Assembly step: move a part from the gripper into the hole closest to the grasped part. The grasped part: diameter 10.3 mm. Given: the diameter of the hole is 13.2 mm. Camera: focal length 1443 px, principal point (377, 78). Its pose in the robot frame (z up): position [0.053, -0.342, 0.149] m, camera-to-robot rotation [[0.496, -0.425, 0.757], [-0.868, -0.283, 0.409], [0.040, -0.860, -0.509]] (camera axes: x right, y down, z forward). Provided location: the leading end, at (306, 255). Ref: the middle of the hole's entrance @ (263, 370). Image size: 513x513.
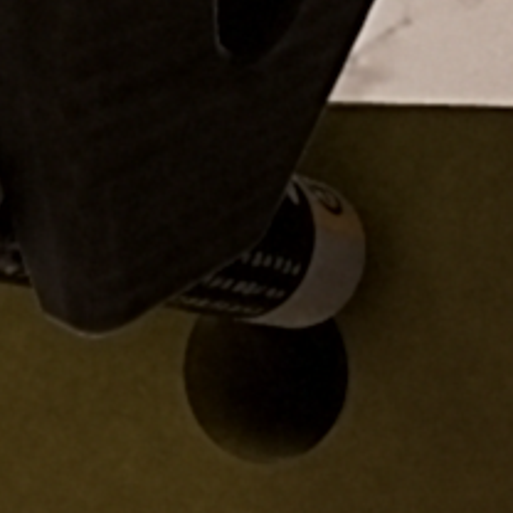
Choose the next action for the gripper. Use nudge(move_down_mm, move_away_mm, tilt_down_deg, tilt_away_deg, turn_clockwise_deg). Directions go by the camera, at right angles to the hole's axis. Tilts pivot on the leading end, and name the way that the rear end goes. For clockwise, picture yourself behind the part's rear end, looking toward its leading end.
nudge(7.9, 5.0, 6, -2, 0)
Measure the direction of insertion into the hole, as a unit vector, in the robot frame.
[0.83, 0.03, -0.56]
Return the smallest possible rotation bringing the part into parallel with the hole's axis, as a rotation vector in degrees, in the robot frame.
[3, -5, 4]
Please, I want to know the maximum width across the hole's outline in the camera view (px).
186 px
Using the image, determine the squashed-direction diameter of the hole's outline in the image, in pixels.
164 px
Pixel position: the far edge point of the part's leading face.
(243, 261)
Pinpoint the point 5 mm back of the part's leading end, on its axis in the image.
(273, 247)
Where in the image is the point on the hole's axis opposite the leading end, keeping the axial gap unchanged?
(249, 373)
